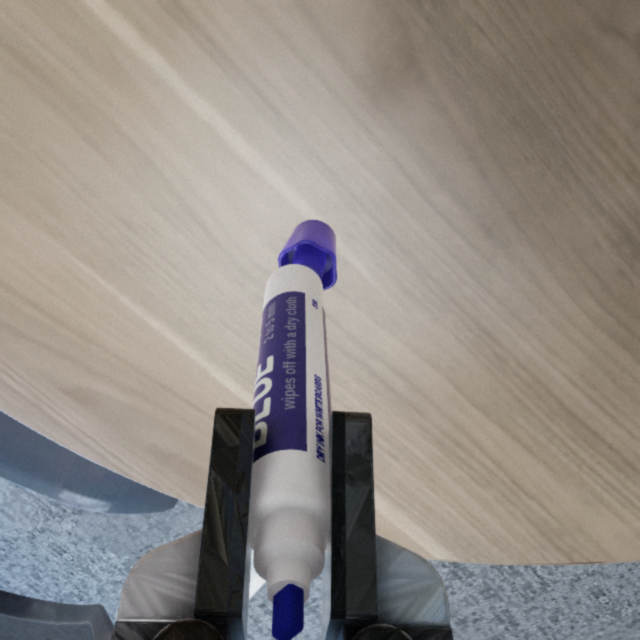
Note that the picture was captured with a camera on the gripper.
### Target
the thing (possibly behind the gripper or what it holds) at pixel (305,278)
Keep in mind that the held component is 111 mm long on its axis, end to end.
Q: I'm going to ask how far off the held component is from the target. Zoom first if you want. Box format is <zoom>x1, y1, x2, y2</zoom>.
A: <zoom>240, 230, 370, 360</zoom>
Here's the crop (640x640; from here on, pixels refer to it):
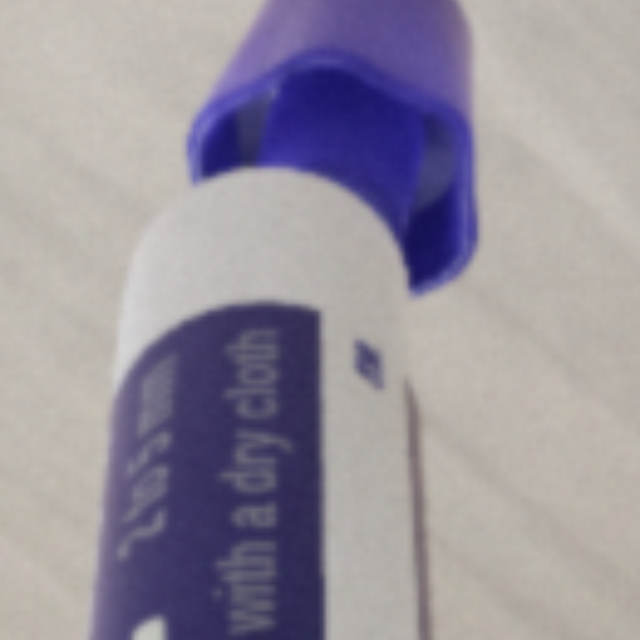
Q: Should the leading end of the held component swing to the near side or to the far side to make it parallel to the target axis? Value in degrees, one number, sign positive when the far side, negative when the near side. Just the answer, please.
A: -1
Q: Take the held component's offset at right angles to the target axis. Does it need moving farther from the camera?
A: No.
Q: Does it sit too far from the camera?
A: Yes.
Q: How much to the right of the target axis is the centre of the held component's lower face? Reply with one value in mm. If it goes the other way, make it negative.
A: -3
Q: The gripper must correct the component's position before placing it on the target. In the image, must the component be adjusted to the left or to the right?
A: To the right
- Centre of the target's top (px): x=323, y=236
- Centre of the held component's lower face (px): x=268, y=293
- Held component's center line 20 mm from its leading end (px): x=265, y=462
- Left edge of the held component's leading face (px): x=129, y=267
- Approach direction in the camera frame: [0.08, -0.51, 0.86]
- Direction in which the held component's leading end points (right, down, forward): [-0.02, -0.51, 0.86]
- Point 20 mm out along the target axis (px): x=289, y=394
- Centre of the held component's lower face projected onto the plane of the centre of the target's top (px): x=281, y=238
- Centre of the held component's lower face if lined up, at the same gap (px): x=311, y=291
